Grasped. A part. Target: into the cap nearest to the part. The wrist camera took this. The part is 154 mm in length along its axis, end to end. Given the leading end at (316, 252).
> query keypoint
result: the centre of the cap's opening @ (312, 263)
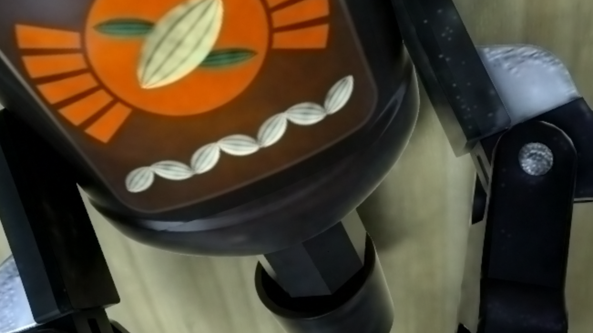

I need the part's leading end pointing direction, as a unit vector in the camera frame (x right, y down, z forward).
[0.37, 0.63, 0.68]
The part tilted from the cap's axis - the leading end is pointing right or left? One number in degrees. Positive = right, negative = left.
1
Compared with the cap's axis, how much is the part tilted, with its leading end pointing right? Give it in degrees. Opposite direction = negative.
1
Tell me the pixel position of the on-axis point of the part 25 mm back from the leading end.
(280, 190)
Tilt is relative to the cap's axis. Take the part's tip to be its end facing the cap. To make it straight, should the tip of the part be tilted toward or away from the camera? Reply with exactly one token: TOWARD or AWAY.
TOWARD
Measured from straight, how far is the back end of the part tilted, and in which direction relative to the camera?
2°, toward the camera
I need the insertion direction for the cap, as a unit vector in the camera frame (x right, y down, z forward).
[0.36, 0.67, 0.65]
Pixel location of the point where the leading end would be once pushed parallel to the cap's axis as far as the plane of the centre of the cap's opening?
(320, 260)
